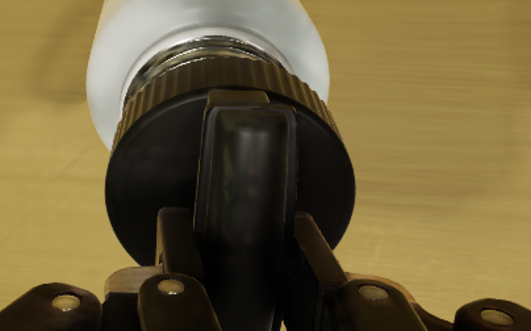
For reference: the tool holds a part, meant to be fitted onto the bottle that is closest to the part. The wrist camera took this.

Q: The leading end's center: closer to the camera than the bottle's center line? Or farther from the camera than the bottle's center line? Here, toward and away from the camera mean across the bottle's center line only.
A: Closer

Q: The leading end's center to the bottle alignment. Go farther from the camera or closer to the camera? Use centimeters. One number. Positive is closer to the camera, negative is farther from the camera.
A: -0.3

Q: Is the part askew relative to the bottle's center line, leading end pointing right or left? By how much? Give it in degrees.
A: 1° right
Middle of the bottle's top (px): (212, 138)
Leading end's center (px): (223, 160)
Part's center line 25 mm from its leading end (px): (227, 206)
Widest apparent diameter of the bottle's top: 179 px
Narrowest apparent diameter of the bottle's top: 156 px
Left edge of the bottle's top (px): (124, 149)
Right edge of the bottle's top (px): (304, 127)
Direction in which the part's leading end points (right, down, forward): [0.11, -0.45, 0.89]
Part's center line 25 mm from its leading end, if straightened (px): (229, 206)
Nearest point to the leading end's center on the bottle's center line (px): (216, 169)
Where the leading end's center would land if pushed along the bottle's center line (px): (219, 129)
